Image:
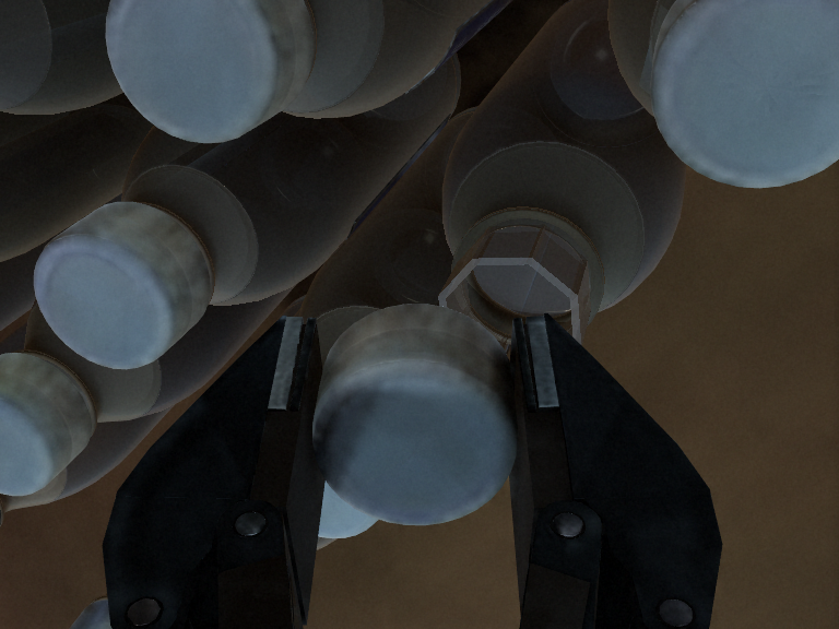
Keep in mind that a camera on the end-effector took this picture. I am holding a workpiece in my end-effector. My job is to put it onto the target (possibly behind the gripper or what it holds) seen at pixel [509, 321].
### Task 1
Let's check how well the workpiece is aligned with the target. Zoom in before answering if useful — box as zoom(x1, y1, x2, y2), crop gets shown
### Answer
zoom(270, 139, 760, 629)
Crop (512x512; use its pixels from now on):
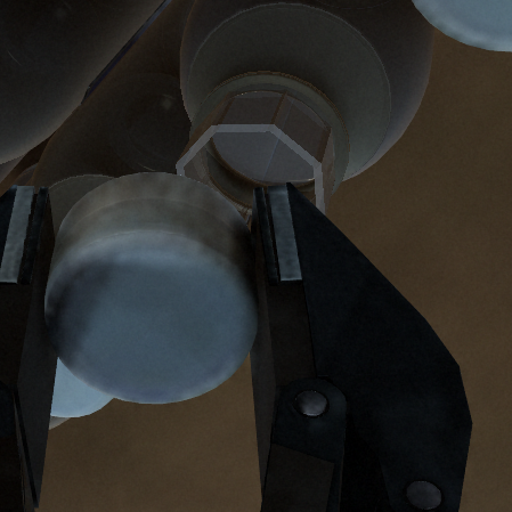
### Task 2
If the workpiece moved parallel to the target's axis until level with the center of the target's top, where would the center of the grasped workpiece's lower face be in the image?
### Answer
(181, 206)
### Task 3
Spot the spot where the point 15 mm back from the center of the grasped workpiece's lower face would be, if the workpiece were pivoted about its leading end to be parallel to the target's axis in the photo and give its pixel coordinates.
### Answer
(126, 313)
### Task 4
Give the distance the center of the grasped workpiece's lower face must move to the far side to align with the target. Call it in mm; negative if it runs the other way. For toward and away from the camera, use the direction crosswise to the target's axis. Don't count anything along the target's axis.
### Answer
-8.9
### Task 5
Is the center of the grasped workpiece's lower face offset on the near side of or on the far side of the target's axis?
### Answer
far side
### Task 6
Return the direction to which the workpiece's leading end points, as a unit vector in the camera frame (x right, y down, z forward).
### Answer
[0.03, -0.48, 0.88]
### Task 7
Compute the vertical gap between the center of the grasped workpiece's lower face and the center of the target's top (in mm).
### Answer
16.8 mm
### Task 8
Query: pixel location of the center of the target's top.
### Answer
(249, 191)
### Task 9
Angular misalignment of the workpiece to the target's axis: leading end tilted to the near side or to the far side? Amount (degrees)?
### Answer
far side, 6°
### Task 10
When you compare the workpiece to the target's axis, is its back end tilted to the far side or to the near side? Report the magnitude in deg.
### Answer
near side, 6°
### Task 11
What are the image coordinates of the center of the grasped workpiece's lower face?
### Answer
(154, 258)
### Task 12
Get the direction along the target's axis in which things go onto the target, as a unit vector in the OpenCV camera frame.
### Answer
[0.28, -0.47, 0.84]
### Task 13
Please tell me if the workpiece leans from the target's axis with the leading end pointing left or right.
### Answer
left
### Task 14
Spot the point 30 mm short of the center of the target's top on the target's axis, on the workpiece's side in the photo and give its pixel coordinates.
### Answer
(209, 291)
